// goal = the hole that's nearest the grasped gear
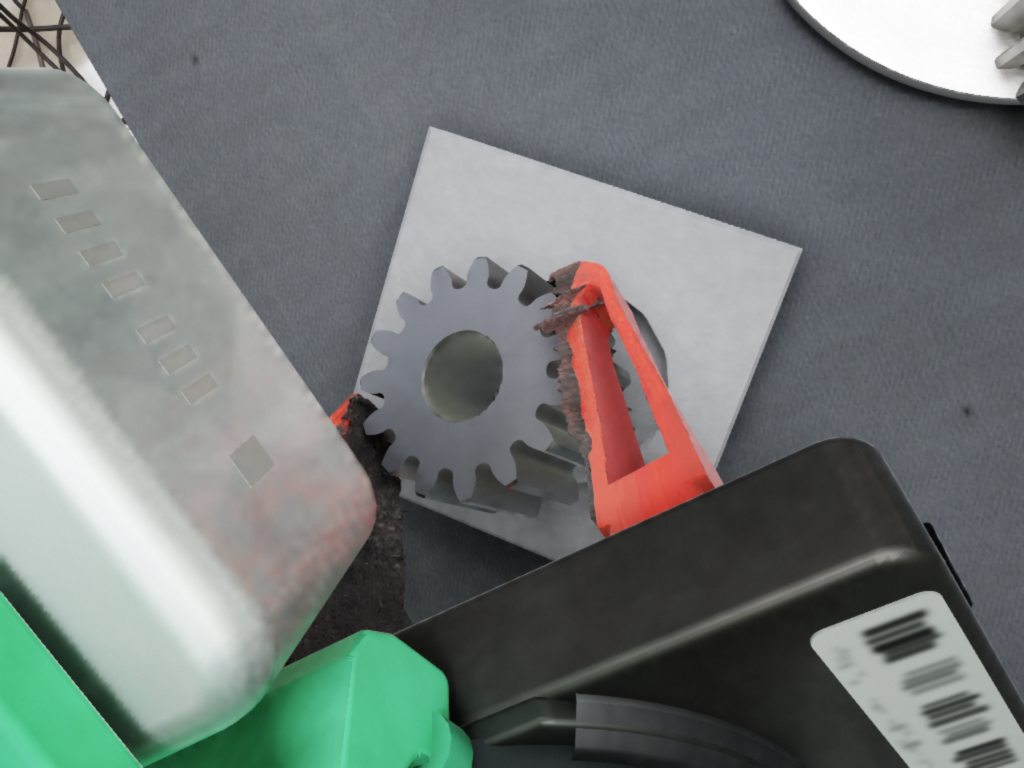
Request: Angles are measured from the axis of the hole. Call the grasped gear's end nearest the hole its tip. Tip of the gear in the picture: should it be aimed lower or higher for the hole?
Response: higher
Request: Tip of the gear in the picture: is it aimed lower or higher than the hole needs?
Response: lower
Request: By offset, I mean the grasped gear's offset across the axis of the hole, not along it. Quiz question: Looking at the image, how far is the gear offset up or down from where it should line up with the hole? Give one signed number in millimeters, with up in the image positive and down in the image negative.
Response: +1 mm
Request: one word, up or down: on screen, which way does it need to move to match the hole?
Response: down
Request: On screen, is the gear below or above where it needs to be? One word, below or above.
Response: above
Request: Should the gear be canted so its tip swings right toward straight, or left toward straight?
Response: Left
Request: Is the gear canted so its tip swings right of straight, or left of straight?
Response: Right
